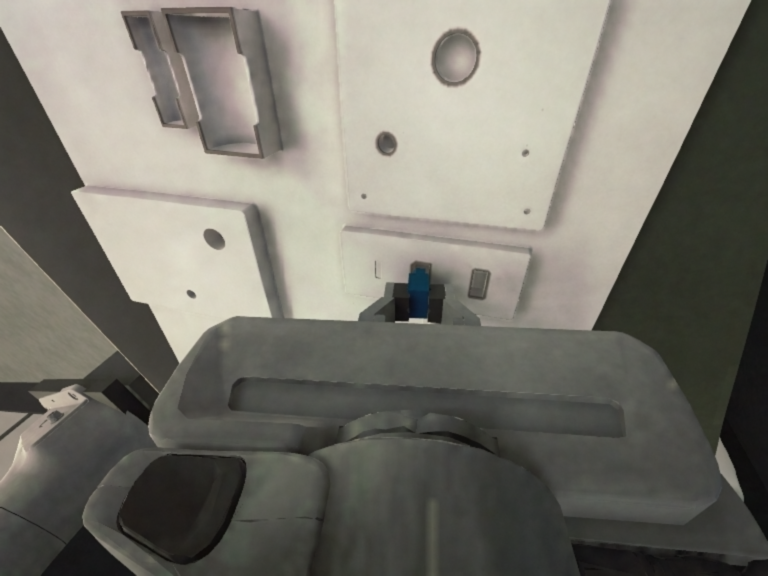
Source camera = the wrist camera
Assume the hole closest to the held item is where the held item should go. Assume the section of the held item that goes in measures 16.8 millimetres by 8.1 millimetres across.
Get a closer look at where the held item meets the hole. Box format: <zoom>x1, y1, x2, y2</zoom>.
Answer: <zoom>380, 240, 480, 340</zoom>
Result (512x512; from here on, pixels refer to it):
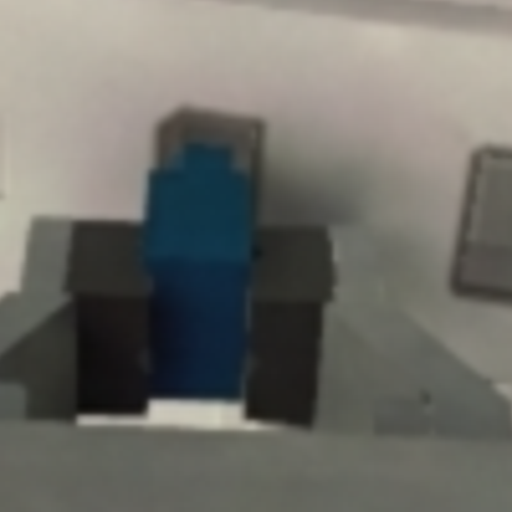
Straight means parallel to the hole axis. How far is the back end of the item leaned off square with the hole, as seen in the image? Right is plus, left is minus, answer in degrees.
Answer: 9.6°
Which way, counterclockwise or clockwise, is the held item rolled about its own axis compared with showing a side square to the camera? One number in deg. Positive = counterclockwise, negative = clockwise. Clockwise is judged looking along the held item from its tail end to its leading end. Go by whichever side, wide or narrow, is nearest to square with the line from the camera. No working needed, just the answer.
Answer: 1.5
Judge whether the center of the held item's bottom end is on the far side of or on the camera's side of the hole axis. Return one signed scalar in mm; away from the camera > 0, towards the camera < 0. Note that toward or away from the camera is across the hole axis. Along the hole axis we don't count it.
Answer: 0
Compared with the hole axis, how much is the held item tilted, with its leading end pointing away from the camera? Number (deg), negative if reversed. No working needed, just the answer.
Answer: 2.3
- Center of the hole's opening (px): (204, 185)
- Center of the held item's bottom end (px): (200, 201)
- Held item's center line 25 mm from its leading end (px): (196, 326)
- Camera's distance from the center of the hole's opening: 22.4 cm
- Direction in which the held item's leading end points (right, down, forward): [0.10, -0.59, 0.80]
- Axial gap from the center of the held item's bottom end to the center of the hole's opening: 4 mm
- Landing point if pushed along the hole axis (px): (205, 186)
